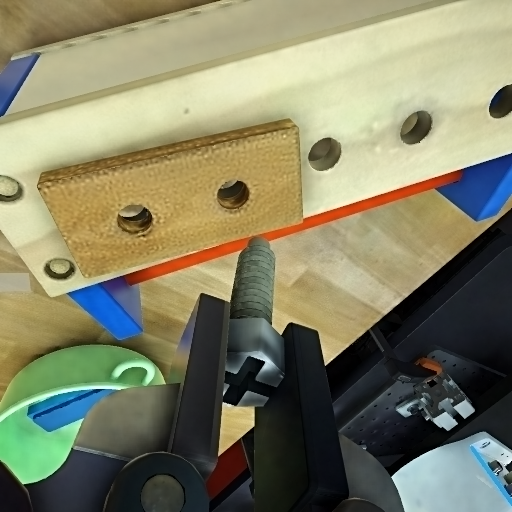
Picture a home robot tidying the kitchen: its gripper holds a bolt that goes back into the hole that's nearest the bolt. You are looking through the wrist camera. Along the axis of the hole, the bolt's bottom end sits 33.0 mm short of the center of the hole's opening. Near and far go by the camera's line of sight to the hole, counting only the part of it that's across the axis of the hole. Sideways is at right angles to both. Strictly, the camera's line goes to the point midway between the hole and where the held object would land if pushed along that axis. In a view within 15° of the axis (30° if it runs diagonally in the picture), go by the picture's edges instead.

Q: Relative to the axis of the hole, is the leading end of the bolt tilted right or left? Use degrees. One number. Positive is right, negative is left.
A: 17.3

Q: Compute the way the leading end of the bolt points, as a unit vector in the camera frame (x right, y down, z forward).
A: [0.07, -0.57, 0.82]

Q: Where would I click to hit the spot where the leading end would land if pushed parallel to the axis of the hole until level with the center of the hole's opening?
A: (234, 194)

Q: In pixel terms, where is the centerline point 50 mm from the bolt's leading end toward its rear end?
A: (242, 377)

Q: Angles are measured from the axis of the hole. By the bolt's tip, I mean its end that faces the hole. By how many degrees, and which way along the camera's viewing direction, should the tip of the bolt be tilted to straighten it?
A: 10.0° toward the camera

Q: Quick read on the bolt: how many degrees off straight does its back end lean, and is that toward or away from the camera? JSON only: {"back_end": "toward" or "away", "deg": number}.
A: {"back_end": "toward", "deg": 10.0}

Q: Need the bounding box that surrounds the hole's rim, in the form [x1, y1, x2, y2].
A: [217, 180, 249, 209]

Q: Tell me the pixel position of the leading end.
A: (258, 245)

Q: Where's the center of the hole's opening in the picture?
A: (233, 195)
